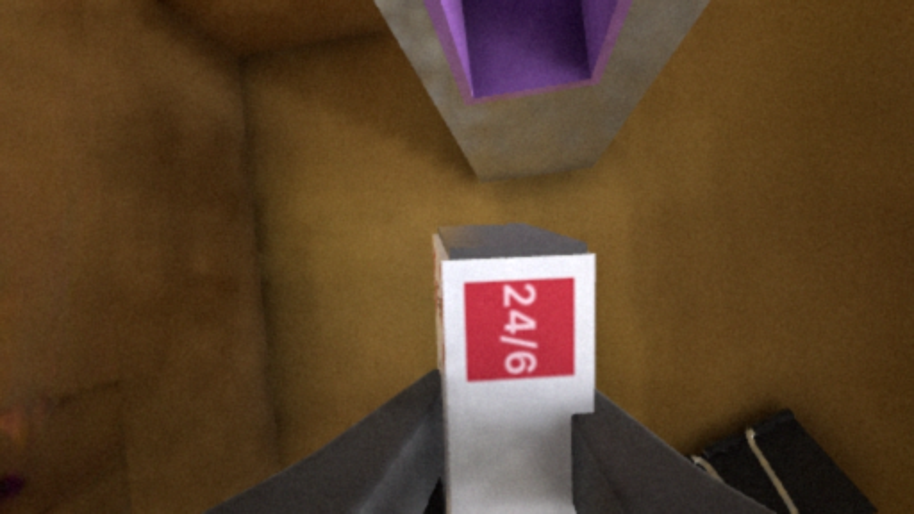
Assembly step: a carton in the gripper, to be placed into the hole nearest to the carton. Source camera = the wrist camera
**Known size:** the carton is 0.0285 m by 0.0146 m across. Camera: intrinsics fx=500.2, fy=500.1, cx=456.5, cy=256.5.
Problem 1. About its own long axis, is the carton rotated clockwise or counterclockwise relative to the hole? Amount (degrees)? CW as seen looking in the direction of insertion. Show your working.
Across its leading end, its midline runs from (435, 235) to (555, 230)
Matched to the hole, that would run from (436, 234) to (557, 231)
So it's rolled about 12° clockwise
=> clockwise, 12°
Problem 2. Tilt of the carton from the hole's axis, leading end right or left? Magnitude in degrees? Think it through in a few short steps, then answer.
Leading end at (495, 232)
30 mm back along its center line: (501, 464)
If it were straight, that would be at (526, 480)
The difference has a component of 25.7 px left
At about 8.03 px/mm, that's 25.7 / 8.03 = 3.2 mm
Its rear end leans asin(3.2 / 30) = 6° that way, so its leading end points right
=> right, 6°
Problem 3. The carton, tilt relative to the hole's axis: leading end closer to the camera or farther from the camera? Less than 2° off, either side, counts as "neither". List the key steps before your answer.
If it were straight, the carton would be seen about 86° from end-on
It's seen about 95° from end-on
Its rear end leans 95 - 86 = 9° farther from the camera, so its leading end points closer to the camera
=> closer
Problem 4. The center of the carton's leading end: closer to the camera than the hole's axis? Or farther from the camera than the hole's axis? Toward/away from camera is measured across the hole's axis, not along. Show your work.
Leading end at (495, 232), hole at (532, 43)
Gap along the axis ≈ 20.6 mm
Pushed straight in, it lands at (475, 65)
Its miss has a component of 12.4 px farther from the camera
Scale that way ≈ 3.48 px/mm
Offset = 12.4 / 3.48 = 3.6 mm
=> farther
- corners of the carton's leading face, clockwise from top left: (432, 226), (529, 222), (595, 242), (440, 248)
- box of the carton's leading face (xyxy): [432, 222, 595, 248]
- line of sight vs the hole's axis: 67°
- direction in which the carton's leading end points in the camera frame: [-0.03, -0.99, -0.13]
